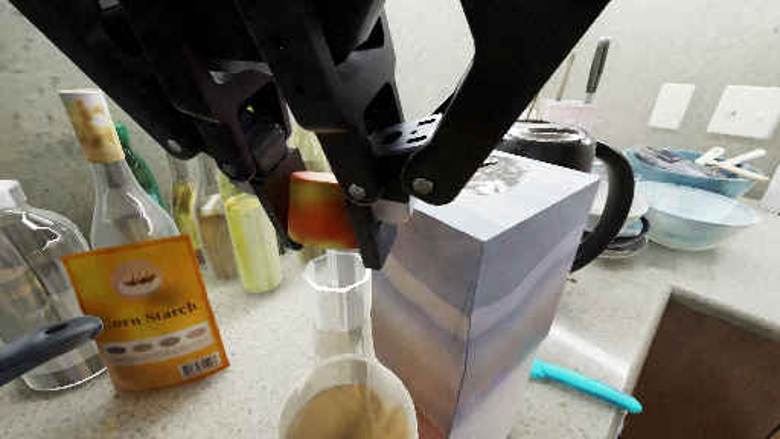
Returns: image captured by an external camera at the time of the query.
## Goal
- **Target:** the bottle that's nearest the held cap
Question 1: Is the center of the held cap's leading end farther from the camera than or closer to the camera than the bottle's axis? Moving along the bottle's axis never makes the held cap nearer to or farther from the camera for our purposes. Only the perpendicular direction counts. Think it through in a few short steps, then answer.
Lower end at [330, 237], bottle at [338, 269]
Gap along the axis ≈ 9.5 mm
Pushed straight on, it lands at [331, 258]
Its miss has a component of 12.0 px farther from the camera
Scale that way ≈ 1.51 px/mm
Offset = 12.0 / 1.51 = 7.9 mm
=> farther
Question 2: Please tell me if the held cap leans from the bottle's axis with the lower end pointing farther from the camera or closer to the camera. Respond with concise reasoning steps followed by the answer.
If it were straight, the held cap would be seen about 60° from end-on
It's seen about 74° from end-on
Its back end leans 74 - 60 = 14° farther from the camera, so its lower end points closer to the camera
=> closer
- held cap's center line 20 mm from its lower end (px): [335, 185]
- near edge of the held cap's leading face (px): [332, 250]
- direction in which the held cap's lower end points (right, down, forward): [-0.13, 0.97, 0.21]
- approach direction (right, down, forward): [-0.02, 0.89, 0.46]
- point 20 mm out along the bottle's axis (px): [335, 222]
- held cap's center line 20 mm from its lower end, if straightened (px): [326, 188]
